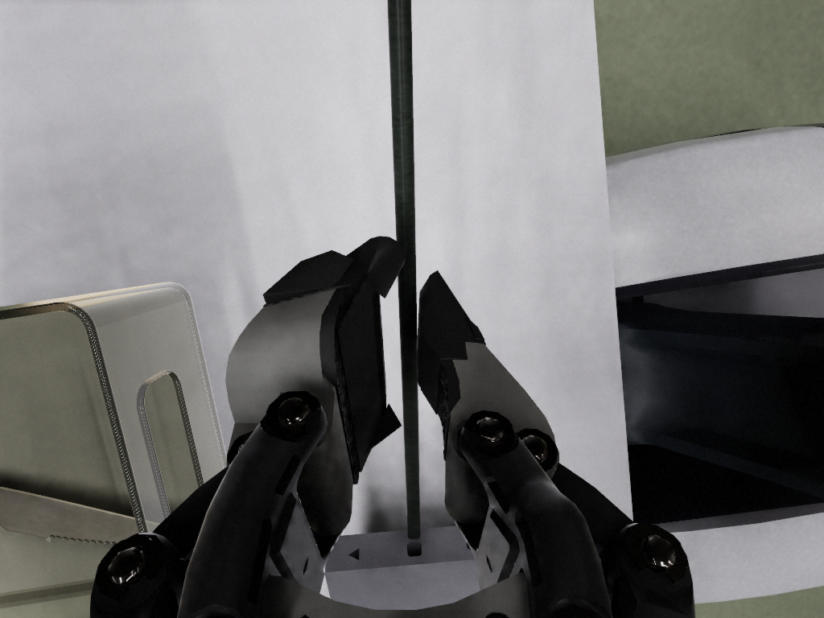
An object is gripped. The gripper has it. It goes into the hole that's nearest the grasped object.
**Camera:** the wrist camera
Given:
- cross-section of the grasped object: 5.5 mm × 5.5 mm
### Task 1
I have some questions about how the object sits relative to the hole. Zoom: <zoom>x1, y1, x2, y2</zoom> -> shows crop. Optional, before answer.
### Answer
<zoom>370, 490, 470, 590</zoom>
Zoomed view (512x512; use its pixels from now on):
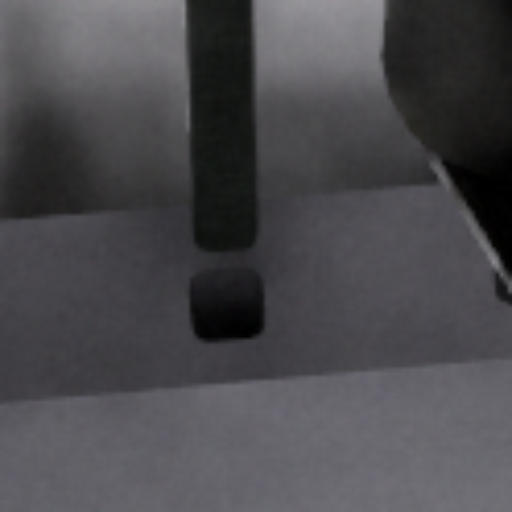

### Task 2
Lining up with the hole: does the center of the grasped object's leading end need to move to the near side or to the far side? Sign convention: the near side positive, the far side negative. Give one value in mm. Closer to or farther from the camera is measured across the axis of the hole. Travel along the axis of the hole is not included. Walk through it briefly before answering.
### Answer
Leading end at (225, 225), hole at (227, 303)
Gap along the axis ≈ 0.6 mm
Pushed straight in, it lands at (225, 229)
Its miss has a component of 74.4 px to the far side
Scale that way ≈ 11.53 px/mm
Offset = 74.4 / 11.53 = 6.5 mm
=> 6.5

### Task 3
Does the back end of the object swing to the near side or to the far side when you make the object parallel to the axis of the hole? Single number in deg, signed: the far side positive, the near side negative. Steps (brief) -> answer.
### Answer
If it were straight, the object would be seen about 32° from end-on
It's seen about 27° from end-on
Its back end leans 32 - 27 = 5° to the near side, so its leading end points to the far side
=> 5

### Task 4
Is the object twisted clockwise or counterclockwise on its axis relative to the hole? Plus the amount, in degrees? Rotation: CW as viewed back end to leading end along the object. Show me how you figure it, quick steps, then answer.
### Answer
Across its leading end, its midline runs from (192, 226) to (258, 224)
Matched to the hole, that would run from (192, 227) to (257, 222)
So it's rolled about 3° clockwise
=> 3° clockwise
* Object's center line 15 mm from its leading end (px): (222, 131)
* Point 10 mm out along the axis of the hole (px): (224, 232)
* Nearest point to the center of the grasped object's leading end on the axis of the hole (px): (227, 299)
